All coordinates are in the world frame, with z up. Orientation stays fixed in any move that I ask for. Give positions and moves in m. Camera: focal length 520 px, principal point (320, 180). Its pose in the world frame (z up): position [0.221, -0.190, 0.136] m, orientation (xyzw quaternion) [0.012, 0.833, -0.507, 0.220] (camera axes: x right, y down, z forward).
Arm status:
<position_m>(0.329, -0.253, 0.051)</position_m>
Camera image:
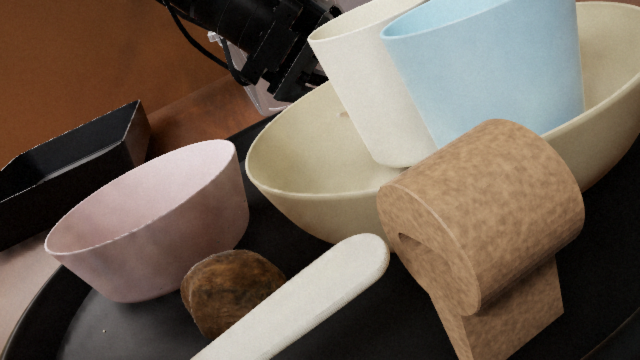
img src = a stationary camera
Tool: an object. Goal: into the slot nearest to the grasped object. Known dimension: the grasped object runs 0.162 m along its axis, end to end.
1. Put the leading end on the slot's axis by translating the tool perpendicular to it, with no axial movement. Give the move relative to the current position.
(-0.005, 0.007, -0.005)
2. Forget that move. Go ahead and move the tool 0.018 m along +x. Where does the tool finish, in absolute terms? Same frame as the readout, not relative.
(0.347, -0.253, 0.051)
